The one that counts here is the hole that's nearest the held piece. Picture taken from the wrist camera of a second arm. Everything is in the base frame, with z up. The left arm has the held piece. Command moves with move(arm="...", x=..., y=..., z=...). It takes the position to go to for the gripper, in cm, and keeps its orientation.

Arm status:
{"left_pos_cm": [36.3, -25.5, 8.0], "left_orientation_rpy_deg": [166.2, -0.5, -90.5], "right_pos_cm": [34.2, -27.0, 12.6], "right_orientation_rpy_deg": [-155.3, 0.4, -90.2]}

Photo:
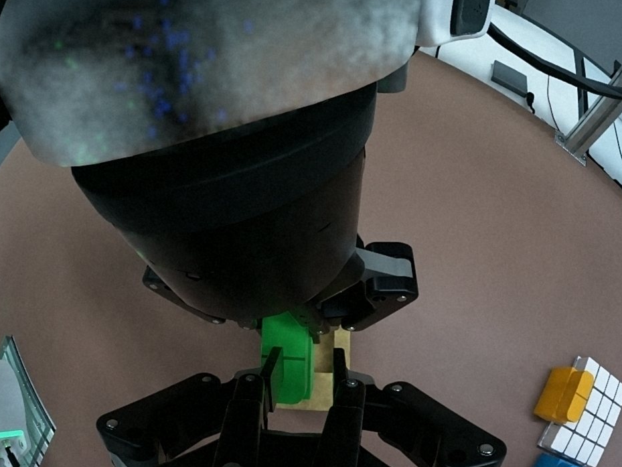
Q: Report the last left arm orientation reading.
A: [166.2, -0.5, -90.5]

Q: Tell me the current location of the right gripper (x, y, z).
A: [34.2, -27.0, 12.6]
